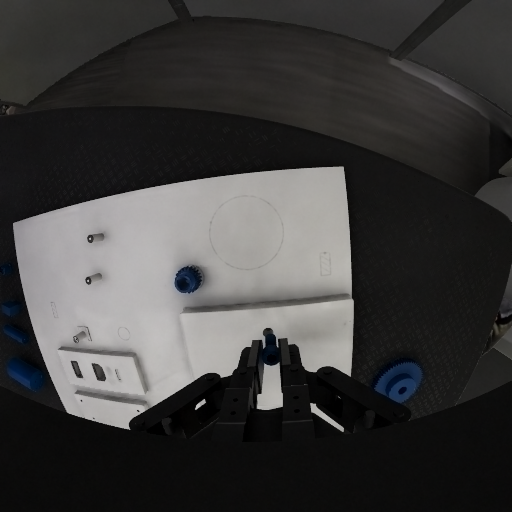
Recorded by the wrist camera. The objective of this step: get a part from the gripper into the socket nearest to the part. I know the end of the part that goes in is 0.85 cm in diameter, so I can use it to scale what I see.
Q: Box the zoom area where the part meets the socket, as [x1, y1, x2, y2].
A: [230, 280, 330, 380]
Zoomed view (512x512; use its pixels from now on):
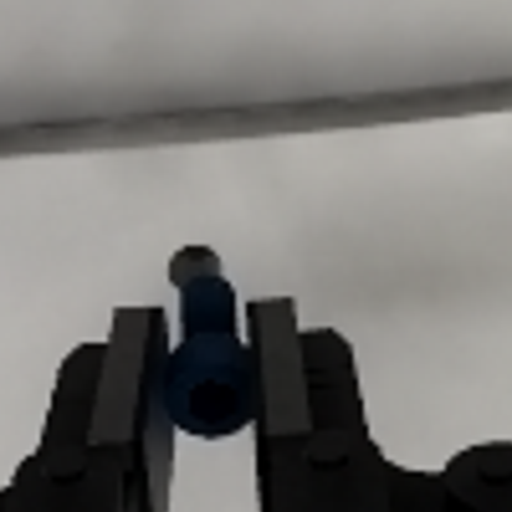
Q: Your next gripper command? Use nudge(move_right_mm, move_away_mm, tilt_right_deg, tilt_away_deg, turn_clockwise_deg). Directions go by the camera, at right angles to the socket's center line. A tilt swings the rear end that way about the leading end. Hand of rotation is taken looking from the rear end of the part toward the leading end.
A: nudge(-1.9, 4.1, 0, -4, 0)
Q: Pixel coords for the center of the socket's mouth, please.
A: (195, 270)
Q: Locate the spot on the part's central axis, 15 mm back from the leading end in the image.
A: (209, 348)
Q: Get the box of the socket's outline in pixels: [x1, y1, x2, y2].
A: [168, 245, 222, 294]
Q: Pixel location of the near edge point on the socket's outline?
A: (194, 245)
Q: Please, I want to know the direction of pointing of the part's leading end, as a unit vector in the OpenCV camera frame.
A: [0.03, -0.22, 0.97]
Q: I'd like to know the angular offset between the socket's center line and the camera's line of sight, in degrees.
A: 25
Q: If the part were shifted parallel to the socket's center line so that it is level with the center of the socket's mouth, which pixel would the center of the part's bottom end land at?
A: (206, 247)
